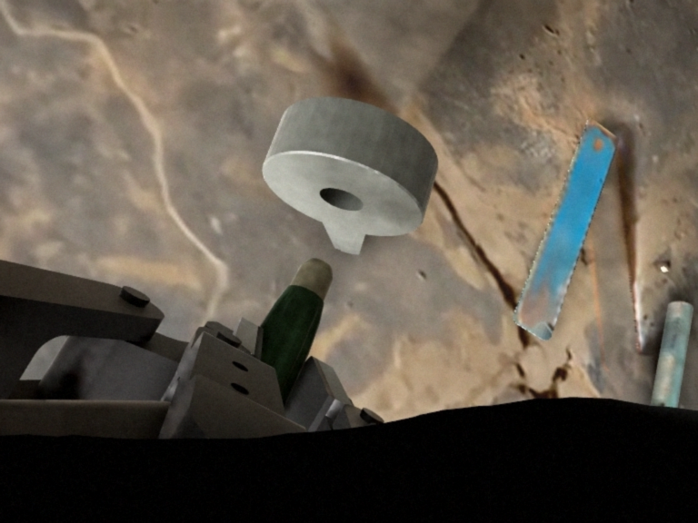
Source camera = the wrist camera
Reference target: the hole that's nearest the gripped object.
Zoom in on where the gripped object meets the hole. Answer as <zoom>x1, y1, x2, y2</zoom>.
<zoom>150, 160, 470, 480</zoom>
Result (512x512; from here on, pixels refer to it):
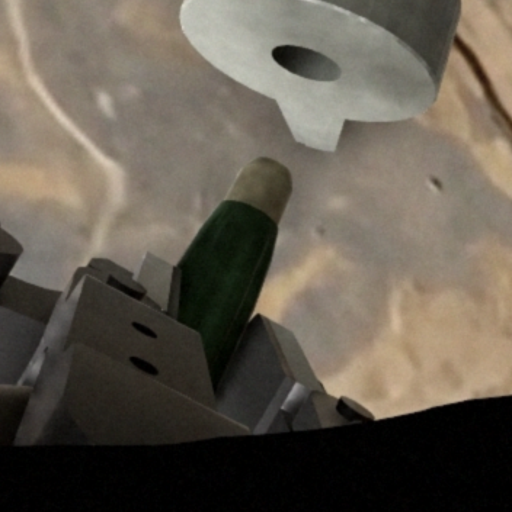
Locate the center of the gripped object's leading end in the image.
[274, 165]
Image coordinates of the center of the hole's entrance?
[306, 63]
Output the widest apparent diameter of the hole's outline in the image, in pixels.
74
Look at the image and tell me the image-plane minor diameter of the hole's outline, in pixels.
29
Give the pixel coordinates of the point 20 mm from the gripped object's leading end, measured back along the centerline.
[231, 252]
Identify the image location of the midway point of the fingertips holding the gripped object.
[187, 353]
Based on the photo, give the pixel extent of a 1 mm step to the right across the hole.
4.7
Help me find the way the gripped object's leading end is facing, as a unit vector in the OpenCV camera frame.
[0.37, -0.80, 0.48]
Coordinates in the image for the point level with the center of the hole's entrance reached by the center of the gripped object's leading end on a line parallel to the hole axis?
[314, 48]
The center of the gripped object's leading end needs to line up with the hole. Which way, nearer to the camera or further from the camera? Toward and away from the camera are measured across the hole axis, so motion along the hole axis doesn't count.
further
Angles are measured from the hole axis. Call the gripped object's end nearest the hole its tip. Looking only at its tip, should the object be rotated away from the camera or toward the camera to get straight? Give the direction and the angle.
Toward the camera, 11.9°
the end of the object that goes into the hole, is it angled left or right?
right
